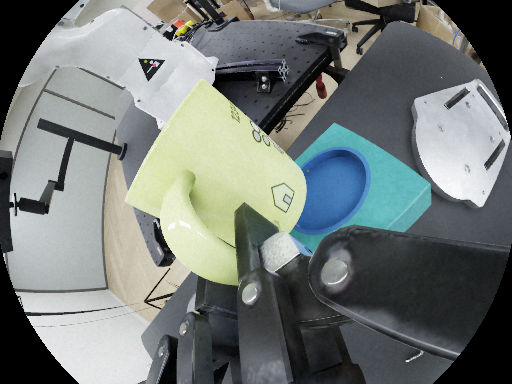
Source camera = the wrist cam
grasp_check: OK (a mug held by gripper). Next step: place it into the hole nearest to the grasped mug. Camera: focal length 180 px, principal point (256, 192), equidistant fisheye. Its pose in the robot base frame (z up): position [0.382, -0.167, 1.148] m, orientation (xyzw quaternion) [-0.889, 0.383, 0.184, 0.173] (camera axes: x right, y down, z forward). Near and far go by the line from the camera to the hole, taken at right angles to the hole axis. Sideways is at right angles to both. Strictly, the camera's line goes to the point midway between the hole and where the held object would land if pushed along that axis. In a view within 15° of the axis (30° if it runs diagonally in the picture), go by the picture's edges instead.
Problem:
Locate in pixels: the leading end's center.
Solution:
(263, 203)
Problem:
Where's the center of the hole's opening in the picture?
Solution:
(322, 186)
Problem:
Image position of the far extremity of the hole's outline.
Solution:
(298, 172)
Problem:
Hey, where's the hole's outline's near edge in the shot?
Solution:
(355, 206)
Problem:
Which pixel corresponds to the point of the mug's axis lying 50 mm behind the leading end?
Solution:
(215, 173)
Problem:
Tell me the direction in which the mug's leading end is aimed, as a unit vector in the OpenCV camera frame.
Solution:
[0.68, 0.45, 0.58]
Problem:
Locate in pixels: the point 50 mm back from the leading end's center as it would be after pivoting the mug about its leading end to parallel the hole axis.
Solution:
(213, 170)
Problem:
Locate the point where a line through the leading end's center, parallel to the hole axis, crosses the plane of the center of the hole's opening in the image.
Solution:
(290, 221)
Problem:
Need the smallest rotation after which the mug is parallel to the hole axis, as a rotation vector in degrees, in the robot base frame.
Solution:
[-7, -1, 0]
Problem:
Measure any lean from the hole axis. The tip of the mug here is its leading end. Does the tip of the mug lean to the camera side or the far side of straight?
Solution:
It leans to the far side, by 7°.
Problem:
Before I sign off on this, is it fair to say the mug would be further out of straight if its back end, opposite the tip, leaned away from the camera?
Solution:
No
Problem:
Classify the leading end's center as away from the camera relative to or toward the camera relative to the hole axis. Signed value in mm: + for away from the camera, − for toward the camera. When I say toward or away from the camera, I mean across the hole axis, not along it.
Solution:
3.6
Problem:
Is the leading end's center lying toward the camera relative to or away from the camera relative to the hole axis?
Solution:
away
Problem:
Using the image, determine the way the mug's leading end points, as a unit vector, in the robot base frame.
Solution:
[-0.01, -0.44, -0.90]
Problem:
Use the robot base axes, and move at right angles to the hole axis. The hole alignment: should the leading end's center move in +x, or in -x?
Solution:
+x
